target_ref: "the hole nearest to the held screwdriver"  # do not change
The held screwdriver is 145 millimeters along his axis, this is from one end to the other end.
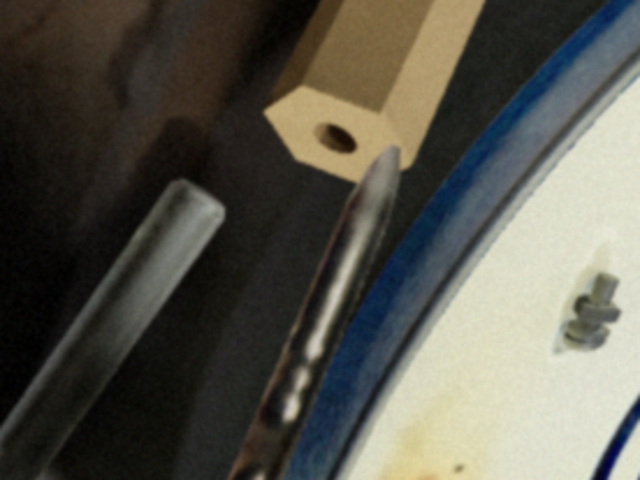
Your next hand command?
Move the held screwdriver 5.7 mm left and 9.4 mm away from the camera. Then slide it straight in.
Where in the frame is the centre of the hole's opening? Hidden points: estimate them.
(334, 138)
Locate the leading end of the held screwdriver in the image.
(394, 148)
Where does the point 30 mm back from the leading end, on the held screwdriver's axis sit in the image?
(267, 440)
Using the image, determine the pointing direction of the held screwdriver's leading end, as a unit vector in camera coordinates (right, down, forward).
[0.40, -0.84, 0.37]
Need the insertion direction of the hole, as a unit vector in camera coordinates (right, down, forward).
[0.42, -0.83, 0.38]
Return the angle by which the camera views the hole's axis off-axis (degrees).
59 degrees
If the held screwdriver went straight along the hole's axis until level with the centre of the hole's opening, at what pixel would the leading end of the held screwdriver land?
(409, 116)
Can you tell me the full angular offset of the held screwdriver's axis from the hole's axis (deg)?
1 degree
